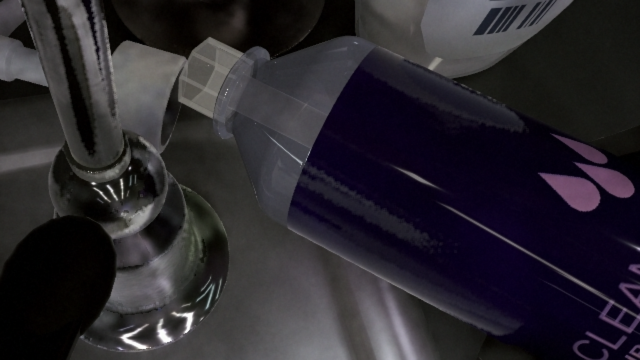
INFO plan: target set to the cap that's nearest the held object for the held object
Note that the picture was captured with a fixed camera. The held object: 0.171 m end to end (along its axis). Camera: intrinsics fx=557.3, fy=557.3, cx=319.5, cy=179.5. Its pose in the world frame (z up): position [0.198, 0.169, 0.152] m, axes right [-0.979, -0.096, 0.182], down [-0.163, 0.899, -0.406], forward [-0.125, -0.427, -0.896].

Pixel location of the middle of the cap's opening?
[173, 106]

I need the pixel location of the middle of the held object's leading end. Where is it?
[199, 72]

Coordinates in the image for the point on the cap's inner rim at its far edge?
[180, 107]

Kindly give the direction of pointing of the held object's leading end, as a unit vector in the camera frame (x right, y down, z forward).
[-0.88, -0.45, 0.15]

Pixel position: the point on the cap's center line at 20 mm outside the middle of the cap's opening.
[253, 130]

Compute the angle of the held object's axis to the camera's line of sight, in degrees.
66

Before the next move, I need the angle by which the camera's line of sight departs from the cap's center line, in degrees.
81

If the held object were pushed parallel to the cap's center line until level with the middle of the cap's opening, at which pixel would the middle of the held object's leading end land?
[186, 68]

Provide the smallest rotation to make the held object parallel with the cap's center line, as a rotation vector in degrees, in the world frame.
[-2, -9, 17]

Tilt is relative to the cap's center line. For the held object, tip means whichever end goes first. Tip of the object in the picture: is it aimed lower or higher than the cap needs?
higher

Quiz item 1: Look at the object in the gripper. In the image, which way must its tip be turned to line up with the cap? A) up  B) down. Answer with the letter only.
B

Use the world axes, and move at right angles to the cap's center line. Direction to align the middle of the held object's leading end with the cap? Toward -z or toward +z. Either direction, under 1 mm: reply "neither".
-z

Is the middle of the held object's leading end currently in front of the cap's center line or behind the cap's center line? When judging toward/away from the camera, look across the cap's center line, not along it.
Behind

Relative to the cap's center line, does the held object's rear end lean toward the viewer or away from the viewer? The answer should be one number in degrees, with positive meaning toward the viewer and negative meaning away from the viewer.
+17

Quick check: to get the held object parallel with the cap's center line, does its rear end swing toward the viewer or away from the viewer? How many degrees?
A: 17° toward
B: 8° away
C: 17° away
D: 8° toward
C
